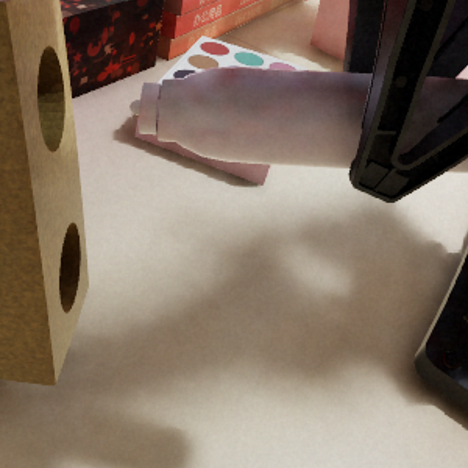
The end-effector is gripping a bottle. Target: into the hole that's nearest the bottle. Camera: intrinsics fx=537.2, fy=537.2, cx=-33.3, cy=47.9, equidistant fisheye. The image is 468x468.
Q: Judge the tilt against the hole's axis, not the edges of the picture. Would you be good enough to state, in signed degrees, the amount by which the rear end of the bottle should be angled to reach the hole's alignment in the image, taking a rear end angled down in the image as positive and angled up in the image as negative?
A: -7°
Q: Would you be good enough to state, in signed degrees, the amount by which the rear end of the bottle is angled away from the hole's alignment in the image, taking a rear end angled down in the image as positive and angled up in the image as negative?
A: +7°
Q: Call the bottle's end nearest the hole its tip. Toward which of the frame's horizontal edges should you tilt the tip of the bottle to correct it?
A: Toward the bottom edge
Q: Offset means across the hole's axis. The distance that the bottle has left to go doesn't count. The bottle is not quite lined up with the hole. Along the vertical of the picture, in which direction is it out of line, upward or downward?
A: Downward
